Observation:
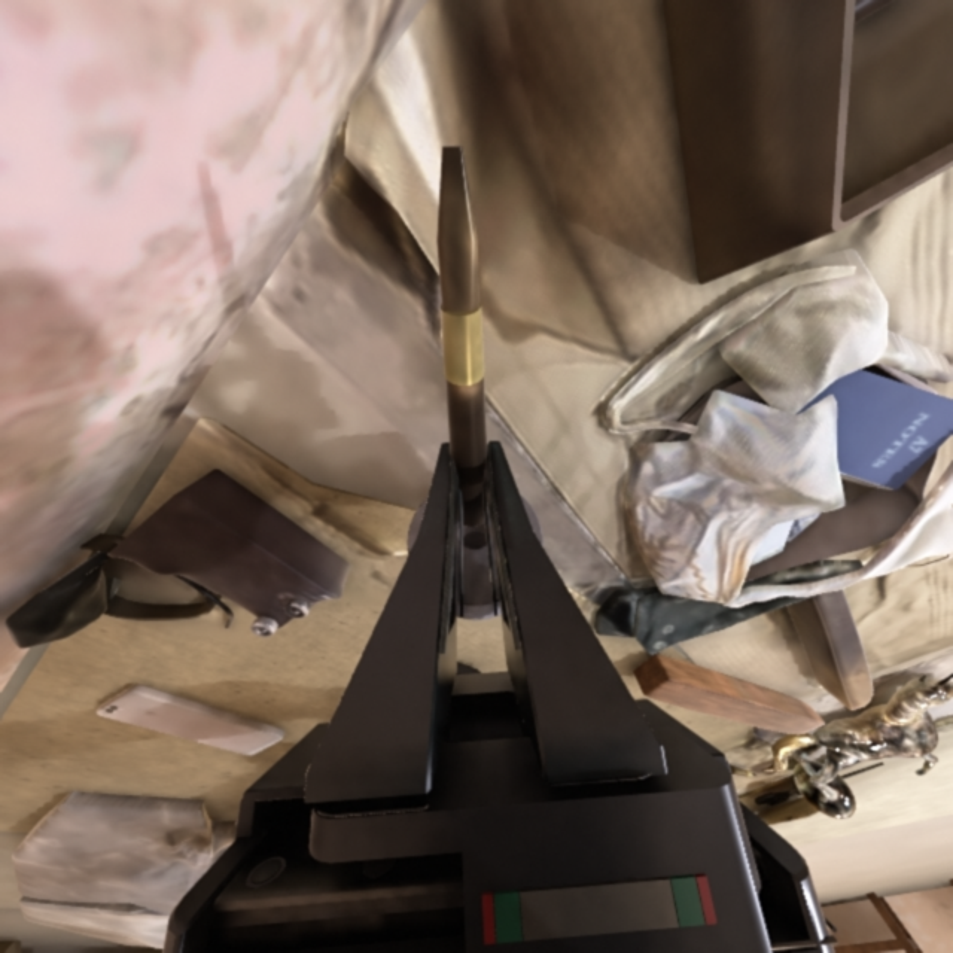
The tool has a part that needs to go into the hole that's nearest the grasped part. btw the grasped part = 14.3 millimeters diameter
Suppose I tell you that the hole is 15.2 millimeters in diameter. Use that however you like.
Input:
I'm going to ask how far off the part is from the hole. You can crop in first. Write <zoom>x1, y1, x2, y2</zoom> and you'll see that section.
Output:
<zoom>370, 420, 540, 590</zoom>
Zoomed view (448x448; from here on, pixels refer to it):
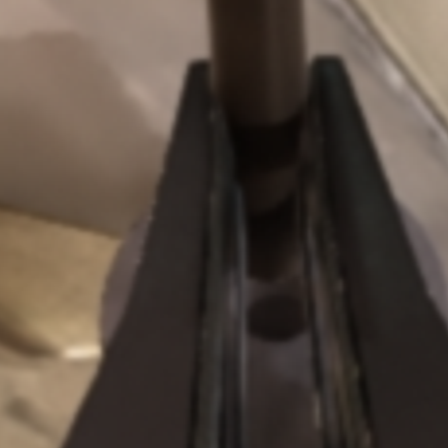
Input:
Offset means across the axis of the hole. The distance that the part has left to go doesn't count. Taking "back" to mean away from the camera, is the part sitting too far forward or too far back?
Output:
too far back
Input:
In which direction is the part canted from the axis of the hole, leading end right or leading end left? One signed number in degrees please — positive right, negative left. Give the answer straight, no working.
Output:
0
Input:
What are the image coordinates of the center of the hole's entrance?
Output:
x=276, y=299
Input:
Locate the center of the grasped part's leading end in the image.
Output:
x=269, y=247
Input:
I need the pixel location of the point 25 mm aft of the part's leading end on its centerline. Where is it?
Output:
x=264, y=161
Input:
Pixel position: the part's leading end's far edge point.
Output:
x=266, y=210
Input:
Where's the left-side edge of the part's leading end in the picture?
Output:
x=226, y=250
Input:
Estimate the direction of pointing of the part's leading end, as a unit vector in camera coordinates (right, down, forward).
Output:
[0.02, 0.58, 0.82]
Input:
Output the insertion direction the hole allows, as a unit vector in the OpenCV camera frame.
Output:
[0.02, 0.58, 0.81]
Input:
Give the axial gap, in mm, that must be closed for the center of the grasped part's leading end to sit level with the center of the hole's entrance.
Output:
9 mm
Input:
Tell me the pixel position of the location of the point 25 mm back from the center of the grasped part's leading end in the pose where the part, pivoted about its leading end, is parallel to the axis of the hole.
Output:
x=263, y=160
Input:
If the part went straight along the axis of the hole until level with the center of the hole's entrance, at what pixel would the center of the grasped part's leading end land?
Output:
x=270, y=271
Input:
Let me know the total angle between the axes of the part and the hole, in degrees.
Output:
1
